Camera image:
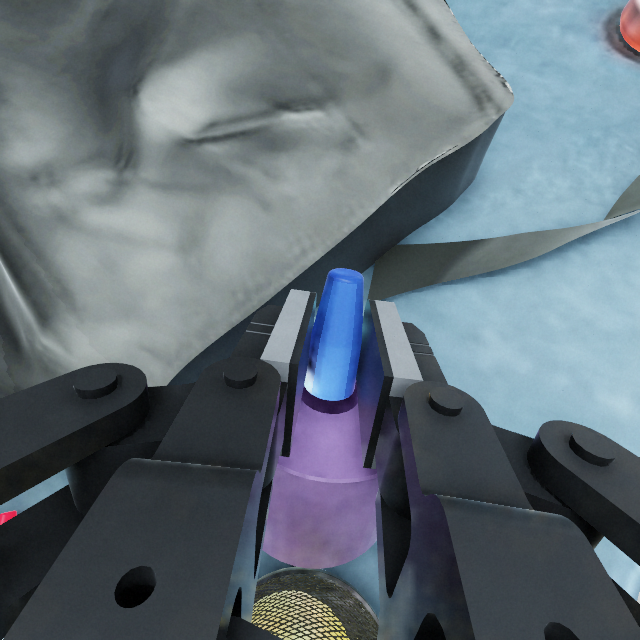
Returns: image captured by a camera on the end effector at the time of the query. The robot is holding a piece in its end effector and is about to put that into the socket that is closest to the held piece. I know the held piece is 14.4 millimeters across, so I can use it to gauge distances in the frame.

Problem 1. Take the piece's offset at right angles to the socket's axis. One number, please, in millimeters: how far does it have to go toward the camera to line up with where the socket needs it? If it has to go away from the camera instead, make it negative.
-3 mm
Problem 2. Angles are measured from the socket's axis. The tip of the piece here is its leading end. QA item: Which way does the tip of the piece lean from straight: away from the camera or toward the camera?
The tip leans 8° toward the camera.
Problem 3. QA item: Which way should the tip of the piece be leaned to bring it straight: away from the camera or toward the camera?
The tip should be leaned 8° away from the camera.
